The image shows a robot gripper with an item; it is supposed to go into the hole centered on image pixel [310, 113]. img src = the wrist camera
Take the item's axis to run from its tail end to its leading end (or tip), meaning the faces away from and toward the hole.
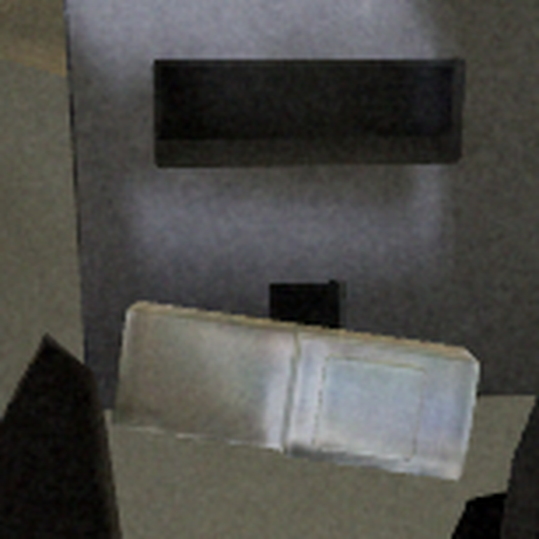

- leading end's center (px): [293, 381]
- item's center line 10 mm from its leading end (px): [295, 398]
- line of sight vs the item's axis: 7°
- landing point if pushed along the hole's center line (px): [272, 234]
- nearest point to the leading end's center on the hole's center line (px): [339, 245]

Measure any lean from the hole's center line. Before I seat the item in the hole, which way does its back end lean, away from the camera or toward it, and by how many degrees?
Toward the camera, by 25 degrees.

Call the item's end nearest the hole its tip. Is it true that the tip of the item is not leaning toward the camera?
Yes

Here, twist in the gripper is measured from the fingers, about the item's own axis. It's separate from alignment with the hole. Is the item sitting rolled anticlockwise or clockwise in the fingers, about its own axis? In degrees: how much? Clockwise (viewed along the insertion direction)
clockwise, 8°

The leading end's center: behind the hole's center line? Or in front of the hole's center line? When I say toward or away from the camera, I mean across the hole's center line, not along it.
behind

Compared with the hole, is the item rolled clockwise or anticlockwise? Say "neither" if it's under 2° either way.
clockwise
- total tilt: 25°
